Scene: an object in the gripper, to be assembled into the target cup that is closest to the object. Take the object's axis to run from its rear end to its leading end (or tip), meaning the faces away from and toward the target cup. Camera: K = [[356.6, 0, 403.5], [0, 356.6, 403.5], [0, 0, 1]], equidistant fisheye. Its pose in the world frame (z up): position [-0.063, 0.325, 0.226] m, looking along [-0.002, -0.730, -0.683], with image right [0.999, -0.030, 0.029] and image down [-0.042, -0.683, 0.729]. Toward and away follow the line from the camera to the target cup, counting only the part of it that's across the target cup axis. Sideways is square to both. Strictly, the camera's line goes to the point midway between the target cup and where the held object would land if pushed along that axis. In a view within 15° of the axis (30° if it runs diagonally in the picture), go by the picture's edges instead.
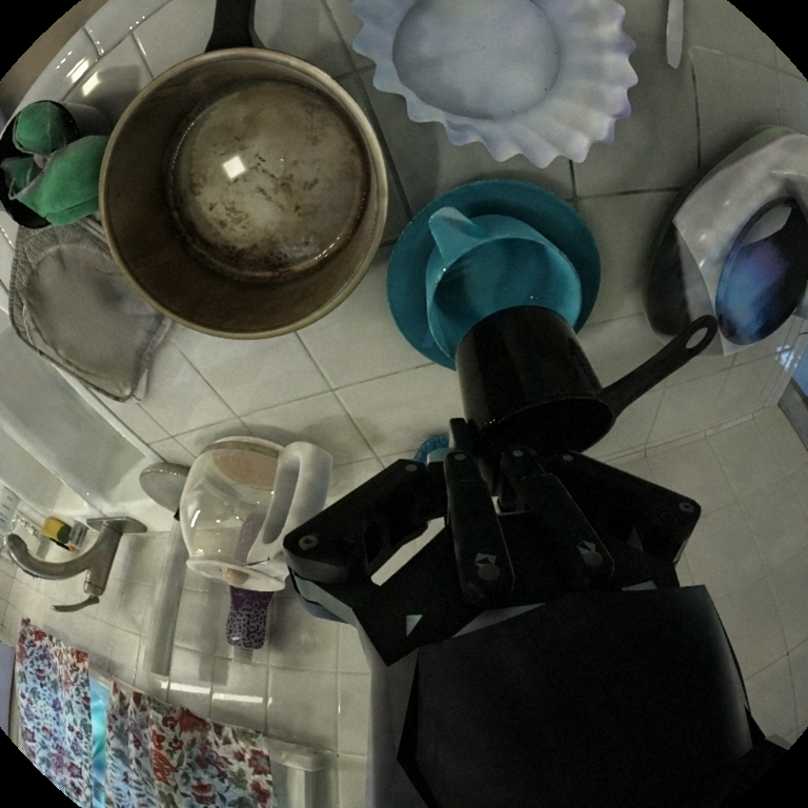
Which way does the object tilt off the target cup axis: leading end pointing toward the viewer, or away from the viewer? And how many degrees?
9.5° toward
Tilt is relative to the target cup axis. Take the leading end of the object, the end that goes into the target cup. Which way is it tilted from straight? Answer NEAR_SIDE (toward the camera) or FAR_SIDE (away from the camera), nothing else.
NEAR_SIDE
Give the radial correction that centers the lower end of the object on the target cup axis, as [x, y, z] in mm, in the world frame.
[-1.9, 15.6, 0.0]
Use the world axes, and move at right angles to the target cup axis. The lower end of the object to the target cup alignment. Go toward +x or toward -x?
-x
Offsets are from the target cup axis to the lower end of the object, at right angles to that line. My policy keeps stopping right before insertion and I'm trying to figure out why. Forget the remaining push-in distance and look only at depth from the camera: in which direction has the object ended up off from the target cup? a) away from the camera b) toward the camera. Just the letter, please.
a
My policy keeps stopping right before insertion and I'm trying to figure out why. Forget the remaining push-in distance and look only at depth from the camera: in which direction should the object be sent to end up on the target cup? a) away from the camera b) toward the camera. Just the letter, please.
b
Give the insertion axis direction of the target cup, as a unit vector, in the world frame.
[0.00, 0.00, -1.00]
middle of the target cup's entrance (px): [508, 311]
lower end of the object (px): [513, 347]
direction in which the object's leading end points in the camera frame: [-0.08, -0.83, 0.55]
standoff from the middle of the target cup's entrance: 14.3 mm
